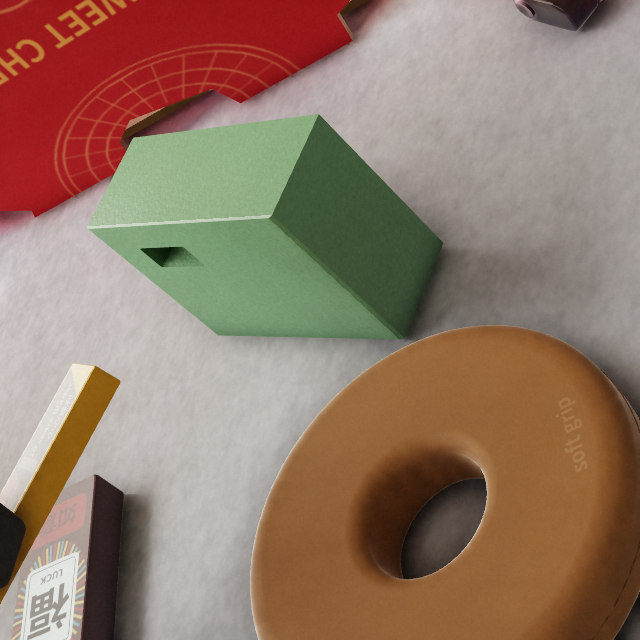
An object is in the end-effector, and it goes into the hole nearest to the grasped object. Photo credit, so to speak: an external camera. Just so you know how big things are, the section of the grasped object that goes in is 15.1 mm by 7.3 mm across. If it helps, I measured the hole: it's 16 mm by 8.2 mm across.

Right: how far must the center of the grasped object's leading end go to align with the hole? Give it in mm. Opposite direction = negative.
+3.8
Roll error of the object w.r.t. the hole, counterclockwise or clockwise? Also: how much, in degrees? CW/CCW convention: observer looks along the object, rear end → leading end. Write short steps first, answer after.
Across its leading end, its midline runs from [83, 363] to [110, 379]
Matched to the hole, that would run from [85, 363] to [108, 378]
So it's rolled about 14° counterclockwise
Answer: counterclockwise, 14°
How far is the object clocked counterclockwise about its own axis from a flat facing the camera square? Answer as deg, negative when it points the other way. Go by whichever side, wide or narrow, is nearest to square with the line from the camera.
-19
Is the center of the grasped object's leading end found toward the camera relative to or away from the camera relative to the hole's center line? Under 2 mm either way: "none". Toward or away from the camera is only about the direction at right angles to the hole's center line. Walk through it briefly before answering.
Leading end at [97, 371], hole at [171, 257]
Gap along the axis ≈ 33.7 mm
Pushed straight in, it lands at [159, 245]
Its miss has a component of 4.6 px toward the camera
Scale that way ≈ 1.59 px/mm
Offset = 4.6 / 1.59 = 2.9 mm
Answer: toward
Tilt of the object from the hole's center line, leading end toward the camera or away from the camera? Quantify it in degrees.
toward, 9°
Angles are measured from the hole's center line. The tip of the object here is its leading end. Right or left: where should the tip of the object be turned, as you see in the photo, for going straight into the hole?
left
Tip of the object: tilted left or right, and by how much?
Right by 2°
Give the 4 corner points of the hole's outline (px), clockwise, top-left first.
[138, 248], [182, 246], [205, 266], [161, 267]
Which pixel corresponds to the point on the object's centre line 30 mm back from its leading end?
[31, 491]
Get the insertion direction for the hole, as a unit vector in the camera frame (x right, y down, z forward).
[0.37, -0.85, 0.37]
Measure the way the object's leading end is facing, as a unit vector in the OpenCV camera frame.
[0.44, -0.87, 0.23]
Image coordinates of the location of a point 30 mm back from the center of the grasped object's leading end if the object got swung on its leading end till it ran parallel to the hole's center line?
[37, 491]
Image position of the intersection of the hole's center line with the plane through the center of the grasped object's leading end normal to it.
[110, 381]
